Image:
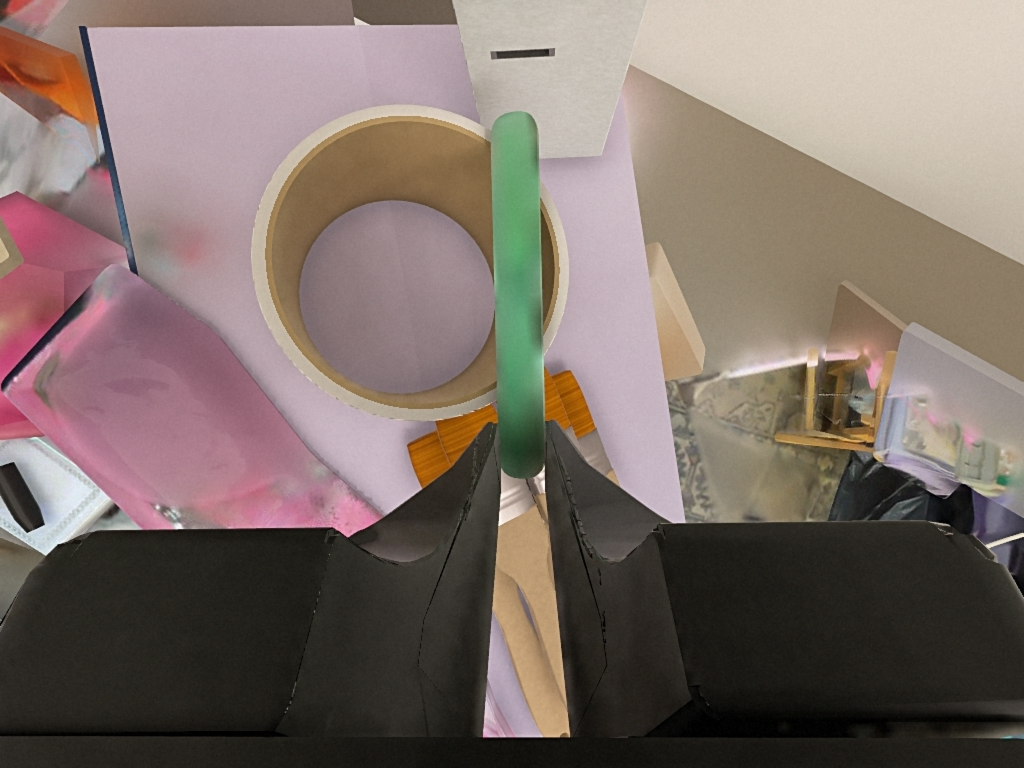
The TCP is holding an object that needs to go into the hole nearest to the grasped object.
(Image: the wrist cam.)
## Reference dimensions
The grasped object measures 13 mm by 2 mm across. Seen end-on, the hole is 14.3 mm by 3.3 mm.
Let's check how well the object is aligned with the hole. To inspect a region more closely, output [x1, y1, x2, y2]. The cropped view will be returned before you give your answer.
[330, 20, 620, 310]
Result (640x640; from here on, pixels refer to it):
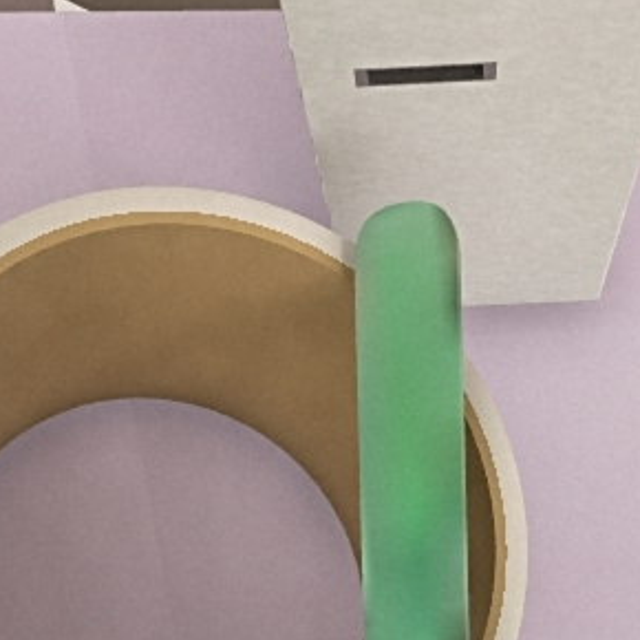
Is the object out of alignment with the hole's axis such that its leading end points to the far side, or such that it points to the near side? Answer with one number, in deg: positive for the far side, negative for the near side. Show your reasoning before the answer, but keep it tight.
Leading end at [405, 205]
30 mm back along its center line: [411, 451]
If it were straight, that would be at [412, 451]
The difference has a component of 0.1 px to the near side
At about 2.06 px/mm, that's 0.1 / 2.06 = 0.0 mm
Its rear end leans asin(0.0 / 30) = 0° that way
Answer: 0
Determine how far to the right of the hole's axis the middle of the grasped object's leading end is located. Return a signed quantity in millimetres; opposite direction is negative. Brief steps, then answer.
Leading end at [405, 205], hole at [425, 74]
Gap along the axis ≈ 15.9 mm
Pushed straight in, it lands at [402, 74]
Its miss has a component of 23.1 px left
Scale that way ≈ 8.16 px/mm
Offset = 23.1 / 8.16 = 2.8 mm
Answer: -2.8
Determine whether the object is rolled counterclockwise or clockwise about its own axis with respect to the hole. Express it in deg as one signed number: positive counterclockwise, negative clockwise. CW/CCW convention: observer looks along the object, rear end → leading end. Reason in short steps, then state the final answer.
Across its leading end, its midline runs from [368, 211] to [444, 199]
Matched to the hole, that would run from [366, 207] to [445, 204]
So it's rolled about 14° counterclockwise
Answer: +14
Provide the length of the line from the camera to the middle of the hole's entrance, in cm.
17.6 cm
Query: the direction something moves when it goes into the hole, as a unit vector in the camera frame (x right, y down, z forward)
[-0.03, -1.00, -0.03]
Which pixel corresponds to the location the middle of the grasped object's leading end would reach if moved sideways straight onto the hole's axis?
[428, 206]
